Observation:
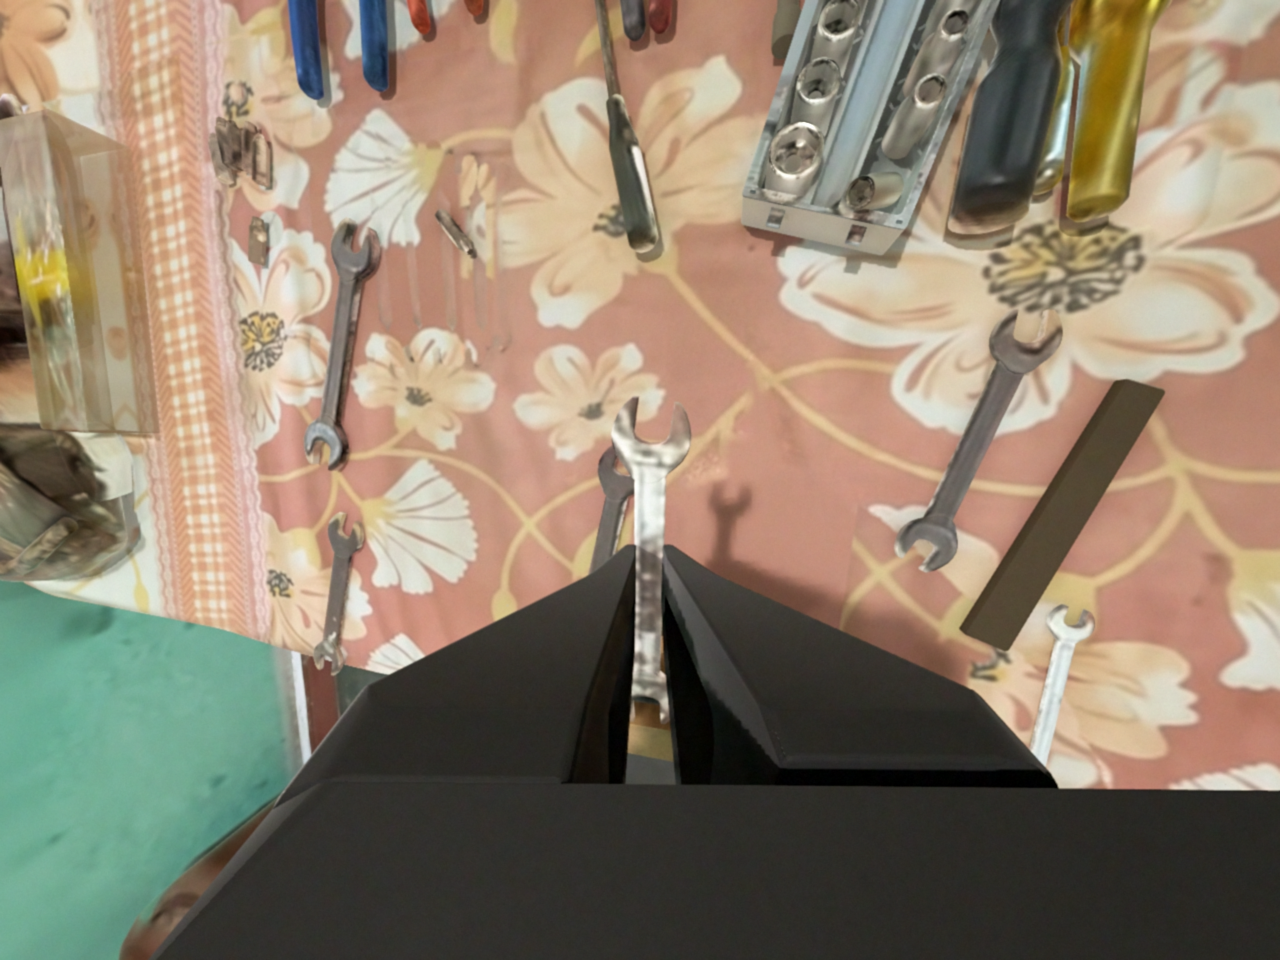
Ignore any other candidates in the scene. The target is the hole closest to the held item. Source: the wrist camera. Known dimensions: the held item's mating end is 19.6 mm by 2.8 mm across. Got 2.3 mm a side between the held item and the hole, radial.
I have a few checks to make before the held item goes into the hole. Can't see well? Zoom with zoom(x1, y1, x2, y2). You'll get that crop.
zoom(450, 530, 790, 870)
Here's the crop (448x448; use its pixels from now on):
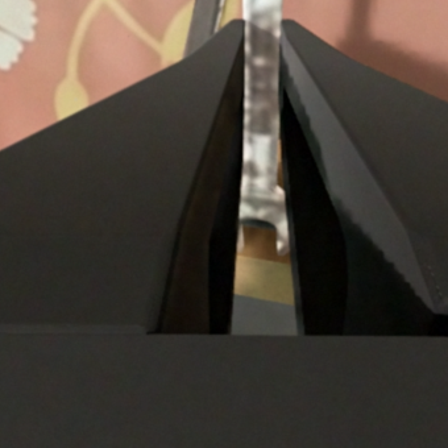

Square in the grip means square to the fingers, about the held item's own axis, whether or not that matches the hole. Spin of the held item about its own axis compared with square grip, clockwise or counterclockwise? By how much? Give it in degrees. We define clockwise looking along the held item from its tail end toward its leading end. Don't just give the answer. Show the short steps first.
Across its leading end, its midline runs from (230, 246) to (286, 253)
Square in the fingers, that would run from (230, 249) to (286, 250)
So it's rolled about 6° clockwise
Answer: Clockwise, 6°

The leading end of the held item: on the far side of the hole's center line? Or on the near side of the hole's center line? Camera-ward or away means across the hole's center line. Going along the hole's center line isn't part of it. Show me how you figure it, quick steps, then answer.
Leading end at (258, 250), hole at (257, 211)
Gap along the axis ≈ 3.5 mm
Pushed straight in, it lands at (259, 257)
Its miss has a component of 45.9 px to the near side
Scale that way ≈ 3.95 px/mm
Offset = 45.9 / 3.95 = 11.6 mm
Answer: Near side

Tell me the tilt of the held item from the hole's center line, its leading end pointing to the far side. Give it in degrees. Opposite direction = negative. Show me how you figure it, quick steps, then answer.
Leading end at (258, 250)
50 mm back along its center line: (263, 75)
If it were straight, that would be at (236, 107)
The difference has a component of 30.4 px to the far side
At about 3.82 px/mm, that's 30.4 / 3.82 = 8.0 mm
Its tail end leans asin(8.0 / 50) = 9° that way, so its leading end points to the near side
Answer: -9

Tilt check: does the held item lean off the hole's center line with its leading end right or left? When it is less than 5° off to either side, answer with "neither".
Left

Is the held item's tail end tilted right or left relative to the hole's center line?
Right

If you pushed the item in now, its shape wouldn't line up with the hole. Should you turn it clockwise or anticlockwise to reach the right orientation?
Turn it clockwise.

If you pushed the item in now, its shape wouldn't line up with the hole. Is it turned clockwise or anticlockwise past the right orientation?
It's turned anticlockwise past it.
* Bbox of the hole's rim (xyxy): [209, 192, 304, 232]
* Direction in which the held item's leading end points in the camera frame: [-0.02, 0.94, 0.34]
